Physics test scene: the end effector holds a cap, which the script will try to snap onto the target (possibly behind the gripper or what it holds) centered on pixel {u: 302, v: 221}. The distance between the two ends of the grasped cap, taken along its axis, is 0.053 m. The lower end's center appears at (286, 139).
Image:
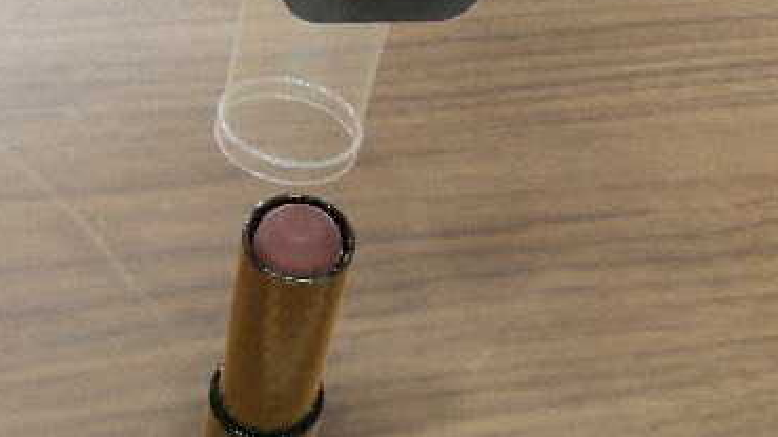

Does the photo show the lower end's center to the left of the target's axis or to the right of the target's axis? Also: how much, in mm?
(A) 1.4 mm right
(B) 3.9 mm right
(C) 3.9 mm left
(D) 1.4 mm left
C
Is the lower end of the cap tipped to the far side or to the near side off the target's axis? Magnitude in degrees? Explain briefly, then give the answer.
Lower end at (286, 139)
10 mm back along its center line: (301, 74)
If it were straight, that would be at (296, 82)
The difference has a component of 9.1 px to the far side
At about 5.7 px/mm, that's 9.1 / 5.7 = 1.6 mm
Its rear end leans asin(1.6 / 10) = 9° that way, so its lower end points to the near side
So: near side, 9°
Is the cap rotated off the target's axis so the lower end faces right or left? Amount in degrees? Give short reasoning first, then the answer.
Lower end at (286, 139)
10 mm back along its center line: (301, 74)
If it were straight, that would be at (296, 82)
The difference has a component of 3.1 px right
At about 8.4 px/mm, that's 3.1 / 8.4 = 0.4 mm
Its rear end leans asin(0.4 / 10) = 2° that way, so its lower end points left
So: left, 2°
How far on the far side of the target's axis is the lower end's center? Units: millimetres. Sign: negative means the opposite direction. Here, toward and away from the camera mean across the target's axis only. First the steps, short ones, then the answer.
Lower end at (286, 139), target at (302, 221)
Gap along the axis ≈ 9.5 mm
Pushed straight on, it lands at (278, 188)
Its miss has a component of 28.2 px to the far side
Scale that way ≈ 5.83 px/mm
Offset = 28.2 / 5.83 = 4.8 mm
So: 4.8
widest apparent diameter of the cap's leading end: 145 px
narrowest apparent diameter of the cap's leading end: 86 px
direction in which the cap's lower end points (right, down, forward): [-0.25, 0.77, 0.59]
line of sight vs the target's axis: 40°
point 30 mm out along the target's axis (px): (338, 49)
